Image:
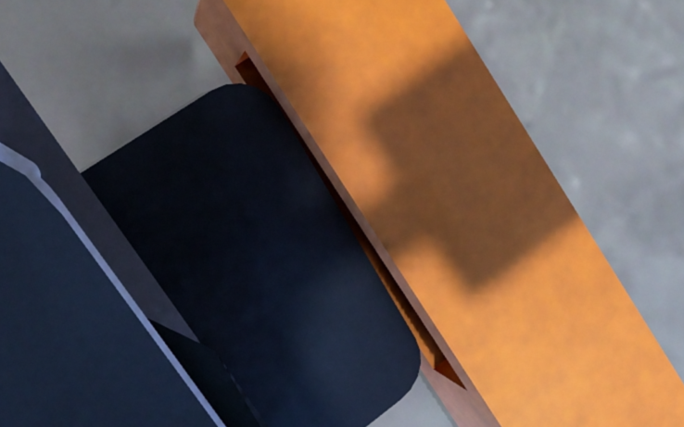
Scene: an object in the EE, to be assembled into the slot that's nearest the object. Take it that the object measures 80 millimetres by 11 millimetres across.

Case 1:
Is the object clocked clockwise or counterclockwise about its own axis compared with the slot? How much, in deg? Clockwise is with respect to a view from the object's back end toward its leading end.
8.6° clockwise
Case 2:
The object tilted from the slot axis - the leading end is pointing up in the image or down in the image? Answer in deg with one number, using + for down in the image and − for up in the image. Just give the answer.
0.6
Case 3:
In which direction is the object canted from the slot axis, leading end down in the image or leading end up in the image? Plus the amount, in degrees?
0.6° down
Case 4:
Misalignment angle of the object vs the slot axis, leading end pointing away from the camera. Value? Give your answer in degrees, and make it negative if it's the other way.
-0.7
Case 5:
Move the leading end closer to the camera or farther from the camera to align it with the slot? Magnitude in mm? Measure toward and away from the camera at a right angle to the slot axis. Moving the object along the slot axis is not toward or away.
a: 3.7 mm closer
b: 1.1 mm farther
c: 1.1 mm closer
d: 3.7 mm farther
a
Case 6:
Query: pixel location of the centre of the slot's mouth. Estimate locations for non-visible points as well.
x=346, y=222
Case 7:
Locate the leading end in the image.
x=340, y=224
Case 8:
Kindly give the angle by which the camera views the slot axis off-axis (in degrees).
75.4
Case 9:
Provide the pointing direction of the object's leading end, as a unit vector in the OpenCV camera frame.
[0.82, -0.55, 0.16]
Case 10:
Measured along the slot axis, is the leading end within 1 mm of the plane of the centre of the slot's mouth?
Yes
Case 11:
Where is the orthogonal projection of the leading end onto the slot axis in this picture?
x=345, y=223
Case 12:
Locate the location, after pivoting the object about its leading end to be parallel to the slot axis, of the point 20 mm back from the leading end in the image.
x=266, y=277
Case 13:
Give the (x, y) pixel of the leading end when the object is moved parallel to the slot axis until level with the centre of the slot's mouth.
x=341, y=223
